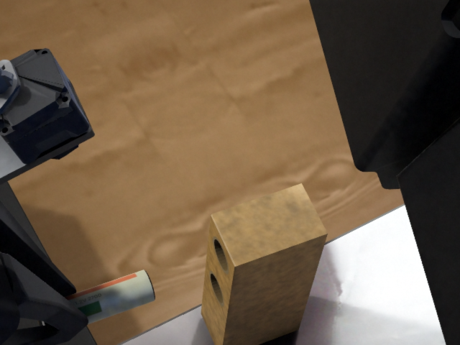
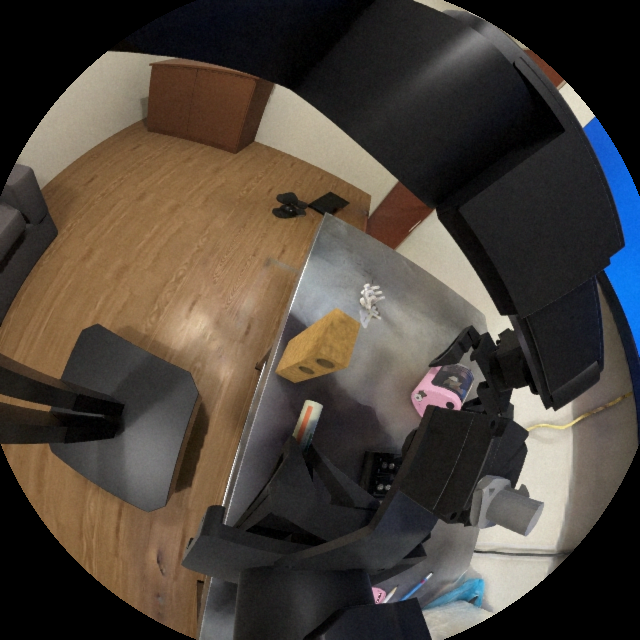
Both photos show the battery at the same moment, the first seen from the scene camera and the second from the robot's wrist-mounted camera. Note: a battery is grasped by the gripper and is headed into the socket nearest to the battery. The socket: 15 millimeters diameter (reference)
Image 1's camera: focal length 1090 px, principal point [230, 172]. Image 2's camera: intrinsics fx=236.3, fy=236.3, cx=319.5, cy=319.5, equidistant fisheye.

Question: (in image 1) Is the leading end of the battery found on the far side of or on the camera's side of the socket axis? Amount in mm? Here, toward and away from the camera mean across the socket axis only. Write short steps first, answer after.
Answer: Image 1: leading end at [150, 284], socket at [220, 255]
Image 2: leading end at [314, 402], socket at [325, 363]
Let g be the gap along the axis, d the offset away from image 1's camera, and s the offset downward in image 1
s ≈ 1.9 mm
In image 1 it looks 32.9 mm out along the axis: 0.98 g + 0.22 d = 32.9
In image 2 it looks 2.7 mm across the axis (right is positive): -0.74 d + 0.67 s = 2.7
Solving: g = 34.0 mm, d = -1.9 mm
So: 1.9 mm to the camera's side
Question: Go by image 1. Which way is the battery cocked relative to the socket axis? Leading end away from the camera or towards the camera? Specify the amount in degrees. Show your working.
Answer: If it were straight, the battery would be seen about 81° from end-on
It's seen about 80° from end-on
Its tail end leans 81 - 80 = 1° towards the camera, so its leading end points away from the camera
So: 1 degree away
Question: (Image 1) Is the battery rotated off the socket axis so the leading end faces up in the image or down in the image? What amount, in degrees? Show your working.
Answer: Leading end at [150, 284]
50 mm back along its center line: [38, 323]
If it were straight, that would be at [38, 324]
The difference has a component of 0.5 px up in the image
At about 2.39 px/mm, that's 0.5 / 2.39 = 0.2 mm
Its tail end leans asin(0.2 / 50) = 0° that way
So: 0 degrees
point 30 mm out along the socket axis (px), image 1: [157, 277]
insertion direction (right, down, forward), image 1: [0.92, -0.31, 0.25]
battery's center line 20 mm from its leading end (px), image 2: [305, 426]
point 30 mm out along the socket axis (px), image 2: [312, 396]
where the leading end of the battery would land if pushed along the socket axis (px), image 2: [328, 364]
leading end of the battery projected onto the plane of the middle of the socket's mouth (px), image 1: [223, 259]
